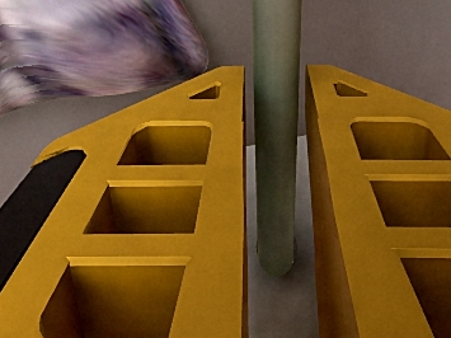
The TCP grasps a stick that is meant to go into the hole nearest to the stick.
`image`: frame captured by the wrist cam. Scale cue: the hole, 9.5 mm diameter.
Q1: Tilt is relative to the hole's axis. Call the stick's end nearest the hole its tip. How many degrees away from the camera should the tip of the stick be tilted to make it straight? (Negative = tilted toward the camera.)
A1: -6°

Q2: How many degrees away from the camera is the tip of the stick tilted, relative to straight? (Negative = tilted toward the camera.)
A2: 6°

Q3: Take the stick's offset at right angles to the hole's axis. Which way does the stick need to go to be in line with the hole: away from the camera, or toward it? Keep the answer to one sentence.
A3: It needs to go away from the camera.

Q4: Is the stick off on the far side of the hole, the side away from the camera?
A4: No

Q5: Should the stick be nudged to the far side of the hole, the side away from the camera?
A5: Yes
